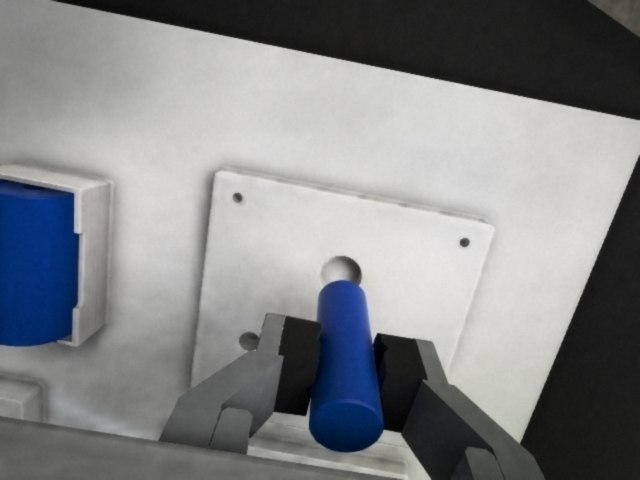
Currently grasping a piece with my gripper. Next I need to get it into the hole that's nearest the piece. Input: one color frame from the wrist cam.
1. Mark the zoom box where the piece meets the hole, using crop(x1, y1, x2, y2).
crop(230, 170, 530, 470)
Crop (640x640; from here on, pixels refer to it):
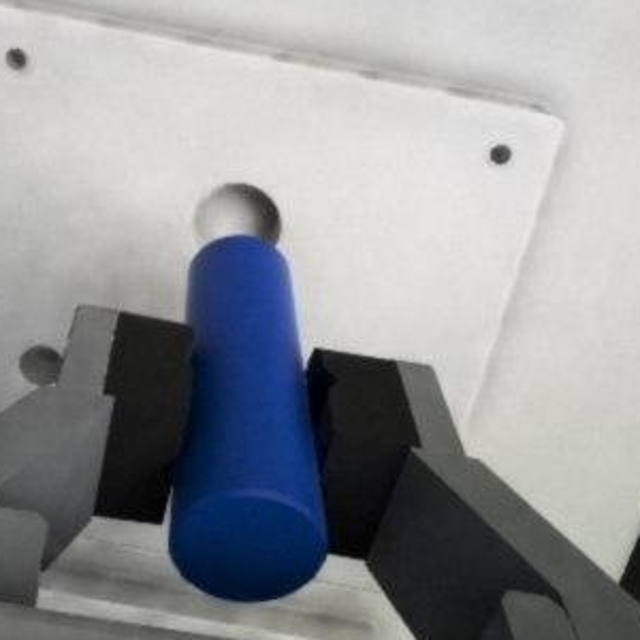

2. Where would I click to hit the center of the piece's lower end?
[239, 278]

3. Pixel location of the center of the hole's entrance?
[235, 226]

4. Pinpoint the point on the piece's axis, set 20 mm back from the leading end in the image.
[241, 362]

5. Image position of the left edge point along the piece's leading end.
[187, 280]

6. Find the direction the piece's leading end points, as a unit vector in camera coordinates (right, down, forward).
[0.03, -0.41, 0.91]

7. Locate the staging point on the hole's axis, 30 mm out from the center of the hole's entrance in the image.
[238, 296]

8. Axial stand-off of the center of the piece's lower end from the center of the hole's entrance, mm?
29.5 mm

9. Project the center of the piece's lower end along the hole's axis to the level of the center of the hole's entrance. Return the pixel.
[235, 212]

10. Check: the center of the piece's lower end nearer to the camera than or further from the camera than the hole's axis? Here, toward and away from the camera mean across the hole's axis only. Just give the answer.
nearer

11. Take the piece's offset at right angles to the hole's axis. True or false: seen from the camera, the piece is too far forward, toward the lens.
True

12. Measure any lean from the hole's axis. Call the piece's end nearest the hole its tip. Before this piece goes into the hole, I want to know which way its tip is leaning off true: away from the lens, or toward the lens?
Toward the lens

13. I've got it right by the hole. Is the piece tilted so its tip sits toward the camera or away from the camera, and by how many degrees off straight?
Tip toward the camera, 9°

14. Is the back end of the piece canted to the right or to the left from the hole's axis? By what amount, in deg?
1° left
